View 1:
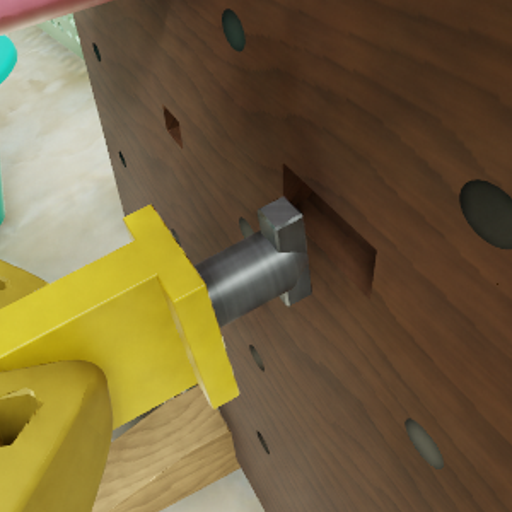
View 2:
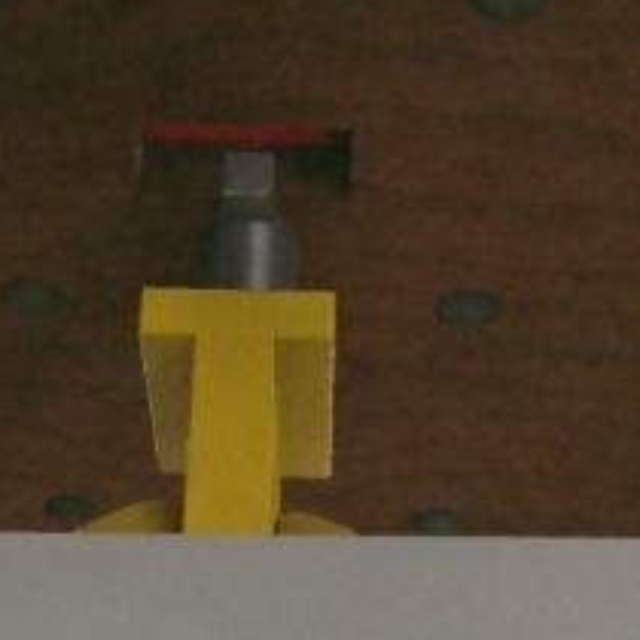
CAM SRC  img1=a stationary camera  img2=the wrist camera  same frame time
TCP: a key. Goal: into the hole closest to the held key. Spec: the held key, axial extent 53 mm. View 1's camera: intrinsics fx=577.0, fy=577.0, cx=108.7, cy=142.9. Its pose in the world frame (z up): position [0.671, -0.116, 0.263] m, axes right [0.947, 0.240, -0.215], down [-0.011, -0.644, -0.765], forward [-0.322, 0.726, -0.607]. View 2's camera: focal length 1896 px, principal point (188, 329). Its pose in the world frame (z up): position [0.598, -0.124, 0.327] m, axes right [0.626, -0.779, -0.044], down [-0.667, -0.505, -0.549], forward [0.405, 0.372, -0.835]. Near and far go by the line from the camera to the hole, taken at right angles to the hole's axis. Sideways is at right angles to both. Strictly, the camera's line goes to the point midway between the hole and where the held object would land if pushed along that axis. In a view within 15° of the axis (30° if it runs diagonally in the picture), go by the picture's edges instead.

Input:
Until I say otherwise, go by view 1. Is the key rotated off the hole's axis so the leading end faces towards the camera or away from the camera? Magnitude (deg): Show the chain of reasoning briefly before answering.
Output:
Leading end at (299, 246)
20 mm back along its center line: (159, 321)
If it were straight, that would be at (156, 311)
The difference has a component of 1.6 px away from the camera
At about 1.08 px/mm, that's 1.6 / 1.08 = 1.5 mm
Its tail end leans asin(1.5 / 20) = 4° that way, so its leading end points towards the camera
So: 4° towards
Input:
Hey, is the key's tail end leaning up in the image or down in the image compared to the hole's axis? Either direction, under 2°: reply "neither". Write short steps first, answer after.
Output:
Leading end at (299, 246)
20 mm back along its center line: (159, 321)
If it were straight, that would be at (156, 311)
The difference has a component of 10.2 px down in the image
At about 8.62 px/mm, that's 10.2 / 8.62 = 1.2 mm
Its tail end leans asin(1.2 / 20) = 3° that way, so its leading end points up in the image
So: down
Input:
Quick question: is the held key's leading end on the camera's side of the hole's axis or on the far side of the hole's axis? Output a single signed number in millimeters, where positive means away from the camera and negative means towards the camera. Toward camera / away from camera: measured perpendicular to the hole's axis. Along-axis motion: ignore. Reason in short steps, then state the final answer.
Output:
View 1: leading end at (299, 246), hole at (324, 227)
View 2: leading end at (250, 205), hole at (242, 161)
Let g be the gap along the axis, d the offset away from view 1's camera, and s the offset downward in view 1
s ≈ 0.9 mm
In view 1 it looks 3.8 mm out along the axis: 0.91 g + 0.42 d = 3.8
In view 2 it looks 0.8 mm across the axis (right is positive): -0.53 d + 0.85 s = 0.8
Solving: g = 4.2 mm, d = -0.1 mm
So: -0.1
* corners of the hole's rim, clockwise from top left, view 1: (282, 162), (378, 251), (371, 299), (283, 208)
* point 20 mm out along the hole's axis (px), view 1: (185, 290)
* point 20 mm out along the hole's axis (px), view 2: (230, 362)
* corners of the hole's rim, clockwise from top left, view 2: (130, 124), (354, 129), (351, 197), (137, 192)
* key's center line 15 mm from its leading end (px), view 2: (242, 368)
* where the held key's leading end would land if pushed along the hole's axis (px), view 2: (252, 165)
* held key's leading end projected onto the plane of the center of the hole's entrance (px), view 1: (328, 233)
